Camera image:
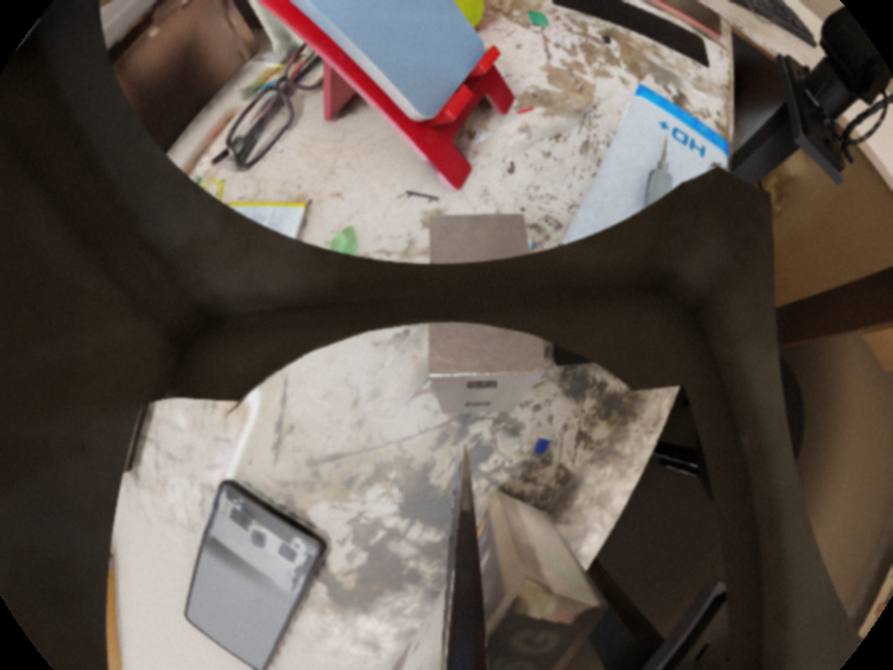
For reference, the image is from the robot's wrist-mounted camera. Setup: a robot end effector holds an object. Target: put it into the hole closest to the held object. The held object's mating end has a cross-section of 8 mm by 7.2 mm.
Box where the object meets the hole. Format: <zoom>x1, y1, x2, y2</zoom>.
<zoom>330, 370, 540, 580</zoom>
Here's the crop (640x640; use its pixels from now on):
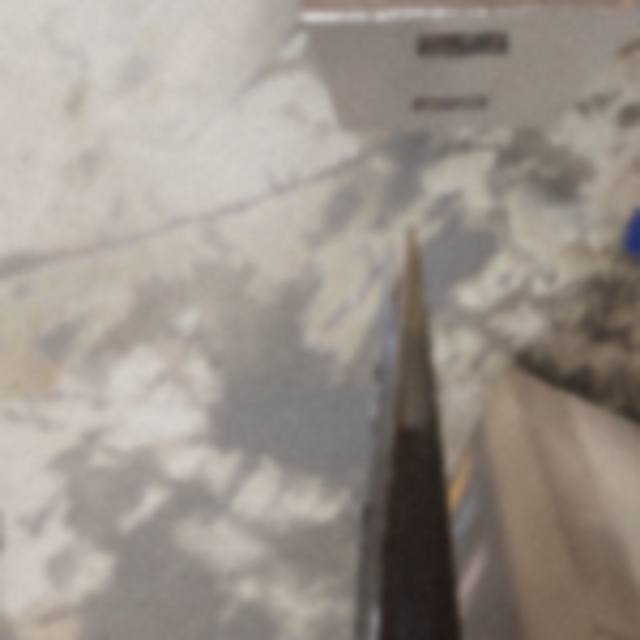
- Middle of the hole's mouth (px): [465, 45]
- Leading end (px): [399, 234]
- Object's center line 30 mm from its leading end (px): [405, 559]
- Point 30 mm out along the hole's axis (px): [476, 362]
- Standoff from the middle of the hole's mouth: 17.8 mm
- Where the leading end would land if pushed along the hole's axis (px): [395, 47]
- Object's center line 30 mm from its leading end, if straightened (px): [406, 552]

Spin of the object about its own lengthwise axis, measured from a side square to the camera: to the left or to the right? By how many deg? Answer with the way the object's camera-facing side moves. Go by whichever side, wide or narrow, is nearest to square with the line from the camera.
Right, 16.5°

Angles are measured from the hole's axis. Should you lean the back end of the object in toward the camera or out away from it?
away

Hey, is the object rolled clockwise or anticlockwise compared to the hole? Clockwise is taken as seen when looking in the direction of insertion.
Clockwise
